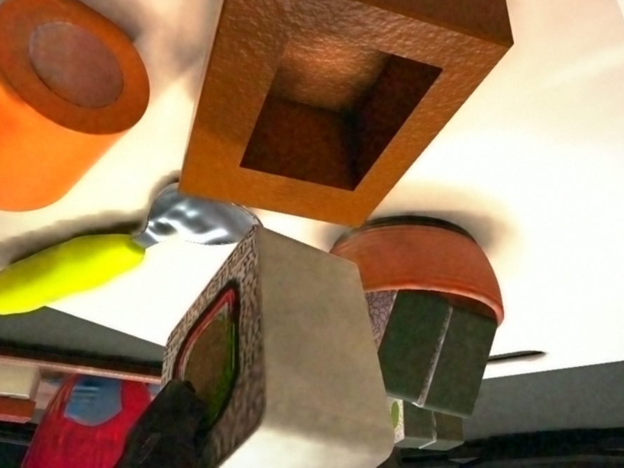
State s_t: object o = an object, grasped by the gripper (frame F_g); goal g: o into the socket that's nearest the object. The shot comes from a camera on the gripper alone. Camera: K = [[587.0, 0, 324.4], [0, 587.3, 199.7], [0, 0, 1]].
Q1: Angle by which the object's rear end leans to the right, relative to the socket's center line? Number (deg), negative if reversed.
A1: 7
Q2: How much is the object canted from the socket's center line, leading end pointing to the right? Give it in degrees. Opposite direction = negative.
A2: -7
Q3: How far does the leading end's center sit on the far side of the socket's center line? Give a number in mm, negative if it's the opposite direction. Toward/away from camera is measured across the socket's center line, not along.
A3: 17
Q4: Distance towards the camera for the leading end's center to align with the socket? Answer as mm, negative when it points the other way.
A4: 17
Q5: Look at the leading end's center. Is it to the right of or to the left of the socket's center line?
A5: left
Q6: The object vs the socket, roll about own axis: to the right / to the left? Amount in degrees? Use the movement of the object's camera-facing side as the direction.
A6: right, 16°
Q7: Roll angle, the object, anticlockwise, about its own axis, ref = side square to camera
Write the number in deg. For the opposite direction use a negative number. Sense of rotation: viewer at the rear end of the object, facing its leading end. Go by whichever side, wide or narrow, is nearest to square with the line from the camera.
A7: -31
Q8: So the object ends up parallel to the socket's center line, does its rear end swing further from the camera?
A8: yes
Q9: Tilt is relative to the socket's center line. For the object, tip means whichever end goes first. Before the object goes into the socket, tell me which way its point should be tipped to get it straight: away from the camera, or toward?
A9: Toward
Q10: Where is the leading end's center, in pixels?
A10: [257, 299]
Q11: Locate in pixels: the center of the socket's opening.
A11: [329, 123]
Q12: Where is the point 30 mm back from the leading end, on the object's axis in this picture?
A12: [263, 449]
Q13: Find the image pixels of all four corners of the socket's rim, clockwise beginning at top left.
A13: [293, 25], [444, 68], [353, 191], [238, 166]
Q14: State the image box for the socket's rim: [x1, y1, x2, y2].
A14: [238, 25, 444, 191]
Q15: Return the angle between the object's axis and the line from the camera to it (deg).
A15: 49°
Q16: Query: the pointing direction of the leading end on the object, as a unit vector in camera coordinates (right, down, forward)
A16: [-0.12, -0.64, 0.76]
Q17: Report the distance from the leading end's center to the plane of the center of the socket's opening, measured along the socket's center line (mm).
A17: 30 mm
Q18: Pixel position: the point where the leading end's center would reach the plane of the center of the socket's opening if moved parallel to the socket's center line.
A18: [270, 169]
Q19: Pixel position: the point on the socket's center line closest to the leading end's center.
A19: [323, 265]
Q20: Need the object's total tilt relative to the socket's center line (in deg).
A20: 21°
